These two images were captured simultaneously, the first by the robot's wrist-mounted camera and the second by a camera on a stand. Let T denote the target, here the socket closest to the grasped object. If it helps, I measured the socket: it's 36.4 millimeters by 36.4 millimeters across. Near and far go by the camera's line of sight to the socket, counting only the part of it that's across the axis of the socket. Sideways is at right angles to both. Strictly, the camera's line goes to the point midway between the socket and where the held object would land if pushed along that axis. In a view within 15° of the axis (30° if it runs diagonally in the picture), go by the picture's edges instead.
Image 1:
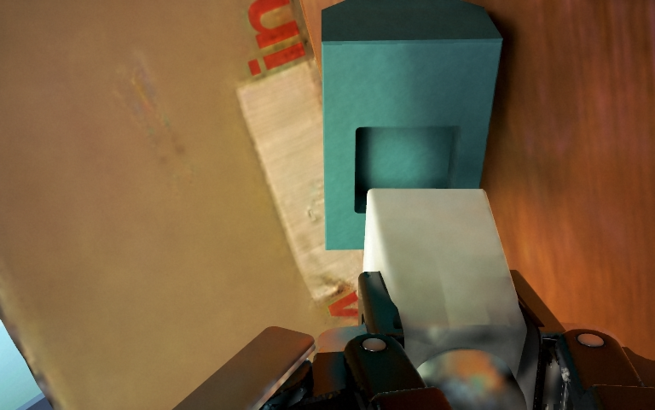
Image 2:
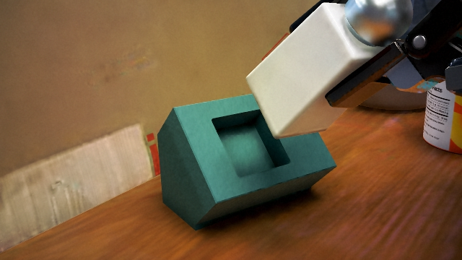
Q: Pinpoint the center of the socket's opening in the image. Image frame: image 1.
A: [406, 171]
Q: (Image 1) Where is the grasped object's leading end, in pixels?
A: [421, 236]
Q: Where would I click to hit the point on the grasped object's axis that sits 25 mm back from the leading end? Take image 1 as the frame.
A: [434, 287]
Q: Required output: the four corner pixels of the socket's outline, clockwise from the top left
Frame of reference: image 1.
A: [355, 127], [462, 125], [451, 211], [354, 213]
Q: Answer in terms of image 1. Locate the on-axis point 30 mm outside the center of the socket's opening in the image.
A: [416, 222]
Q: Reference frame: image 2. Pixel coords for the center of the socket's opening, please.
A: [251, 141]
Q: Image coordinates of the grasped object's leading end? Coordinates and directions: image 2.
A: [285, 105]
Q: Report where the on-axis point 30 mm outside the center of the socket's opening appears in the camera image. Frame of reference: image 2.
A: [277, 112]
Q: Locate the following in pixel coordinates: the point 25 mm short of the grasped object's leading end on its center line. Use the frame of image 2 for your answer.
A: [315, 75]
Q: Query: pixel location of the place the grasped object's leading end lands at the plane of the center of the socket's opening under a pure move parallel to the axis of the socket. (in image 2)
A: [252, 142]
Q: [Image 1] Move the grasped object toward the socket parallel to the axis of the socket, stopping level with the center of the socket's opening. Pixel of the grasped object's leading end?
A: [407, 170]
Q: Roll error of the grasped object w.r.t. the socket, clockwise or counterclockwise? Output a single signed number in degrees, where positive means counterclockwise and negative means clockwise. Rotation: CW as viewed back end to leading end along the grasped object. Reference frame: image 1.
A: -2
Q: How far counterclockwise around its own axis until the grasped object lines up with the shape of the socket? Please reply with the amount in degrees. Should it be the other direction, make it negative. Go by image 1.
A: +2
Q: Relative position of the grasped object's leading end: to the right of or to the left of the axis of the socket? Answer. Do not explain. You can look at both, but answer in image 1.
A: right
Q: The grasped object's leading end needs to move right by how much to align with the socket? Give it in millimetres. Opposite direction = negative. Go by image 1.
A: -0.6
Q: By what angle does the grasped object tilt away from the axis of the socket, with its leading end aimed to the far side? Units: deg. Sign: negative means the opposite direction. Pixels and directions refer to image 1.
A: +4
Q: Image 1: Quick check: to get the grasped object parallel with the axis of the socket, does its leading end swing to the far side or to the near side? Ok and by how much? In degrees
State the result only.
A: near side, 4°
